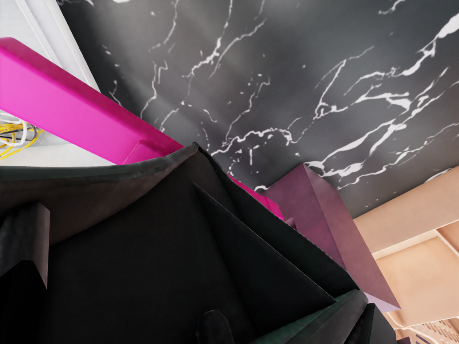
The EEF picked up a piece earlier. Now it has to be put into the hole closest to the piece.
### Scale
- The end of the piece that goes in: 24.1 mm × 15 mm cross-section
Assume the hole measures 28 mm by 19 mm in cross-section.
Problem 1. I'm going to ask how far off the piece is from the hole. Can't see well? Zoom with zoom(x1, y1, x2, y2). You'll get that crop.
zoom(240, 170, 340, 270)
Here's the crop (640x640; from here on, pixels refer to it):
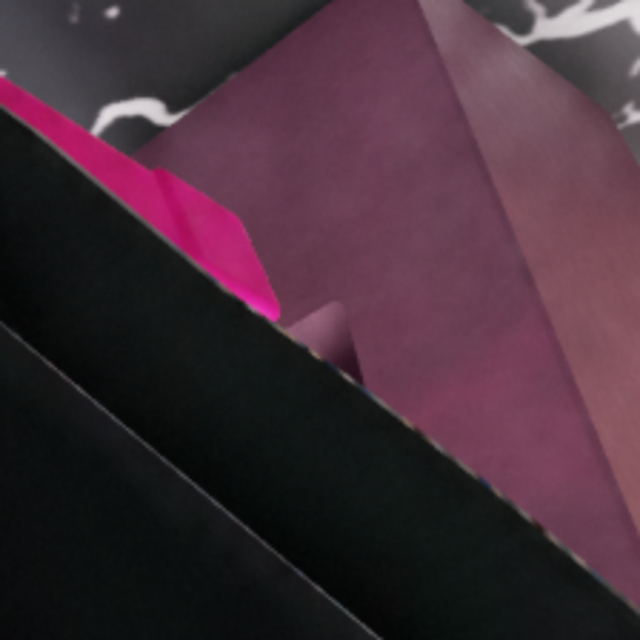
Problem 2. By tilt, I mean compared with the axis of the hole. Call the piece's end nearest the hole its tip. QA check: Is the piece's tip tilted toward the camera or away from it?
The tip is tilted 9° away from the camera.
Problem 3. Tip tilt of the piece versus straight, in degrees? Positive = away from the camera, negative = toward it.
+9°
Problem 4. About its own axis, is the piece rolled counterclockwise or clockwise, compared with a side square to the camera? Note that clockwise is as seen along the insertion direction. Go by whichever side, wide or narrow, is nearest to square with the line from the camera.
Clockwise
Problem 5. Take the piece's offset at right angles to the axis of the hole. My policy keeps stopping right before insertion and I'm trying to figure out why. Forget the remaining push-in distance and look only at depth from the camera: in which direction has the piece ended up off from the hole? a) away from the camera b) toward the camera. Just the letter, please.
b
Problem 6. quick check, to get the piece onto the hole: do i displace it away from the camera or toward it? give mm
away from the camera, 2.0 mm
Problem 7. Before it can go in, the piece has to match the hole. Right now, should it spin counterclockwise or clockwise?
clockwise
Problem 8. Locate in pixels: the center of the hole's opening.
[268, 413]
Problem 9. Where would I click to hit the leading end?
[184, 321]
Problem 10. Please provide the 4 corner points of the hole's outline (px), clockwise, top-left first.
[179, 392], [341, 296], [378, 438], [196, 529]
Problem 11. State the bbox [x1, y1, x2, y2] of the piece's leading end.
[93, 214, 289, 430]
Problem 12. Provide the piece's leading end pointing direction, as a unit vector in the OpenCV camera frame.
[0.72, 0.47, 0.51]
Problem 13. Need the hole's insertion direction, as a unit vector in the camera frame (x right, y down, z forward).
[0.80, 0.48, 0.37]
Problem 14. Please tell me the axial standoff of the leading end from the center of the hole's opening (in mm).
19.1 mm
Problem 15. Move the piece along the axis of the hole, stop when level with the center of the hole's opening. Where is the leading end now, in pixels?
[296, 381]
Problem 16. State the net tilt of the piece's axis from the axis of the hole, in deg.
9°
